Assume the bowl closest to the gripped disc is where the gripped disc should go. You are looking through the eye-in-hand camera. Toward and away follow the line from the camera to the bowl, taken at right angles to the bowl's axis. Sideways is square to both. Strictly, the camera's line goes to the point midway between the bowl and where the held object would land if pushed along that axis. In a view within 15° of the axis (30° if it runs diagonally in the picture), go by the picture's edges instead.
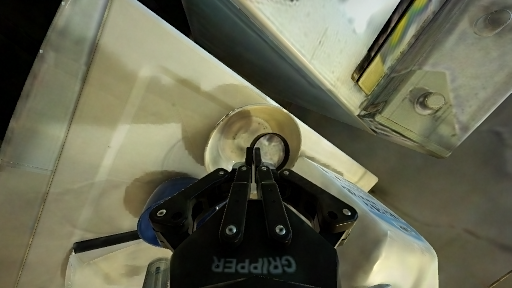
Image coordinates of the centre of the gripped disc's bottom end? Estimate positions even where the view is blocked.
[267, 151]

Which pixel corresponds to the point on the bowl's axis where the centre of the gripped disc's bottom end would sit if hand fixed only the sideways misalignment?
[262, 161]

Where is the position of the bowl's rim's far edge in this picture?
[278, 181]

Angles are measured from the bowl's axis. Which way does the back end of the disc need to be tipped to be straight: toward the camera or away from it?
The back end needs to be tipped away from the camera.

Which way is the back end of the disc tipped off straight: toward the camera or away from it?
The back end is tipped toward the camera.

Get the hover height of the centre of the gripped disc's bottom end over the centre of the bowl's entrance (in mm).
16.5

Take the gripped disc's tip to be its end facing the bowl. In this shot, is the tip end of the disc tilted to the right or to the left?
It's tilted to the left.

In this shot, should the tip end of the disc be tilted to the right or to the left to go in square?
It should be tilted to the right.

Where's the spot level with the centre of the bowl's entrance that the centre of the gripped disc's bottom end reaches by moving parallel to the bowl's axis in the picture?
[262, 146]

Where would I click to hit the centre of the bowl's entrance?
[257, 155]

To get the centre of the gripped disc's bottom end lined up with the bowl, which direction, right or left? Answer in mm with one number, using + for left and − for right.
12.7

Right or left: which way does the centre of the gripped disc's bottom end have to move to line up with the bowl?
Left

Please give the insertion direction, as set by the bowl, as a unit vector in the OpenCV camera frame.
[-0.32, -0.43, 0.84]

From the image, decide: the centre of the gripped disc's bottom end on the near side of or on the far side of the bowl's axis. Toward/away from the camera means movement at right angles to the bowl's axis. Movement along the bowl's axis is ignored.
Near side

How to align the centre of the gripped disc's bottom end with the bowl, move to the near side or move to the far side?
Far side
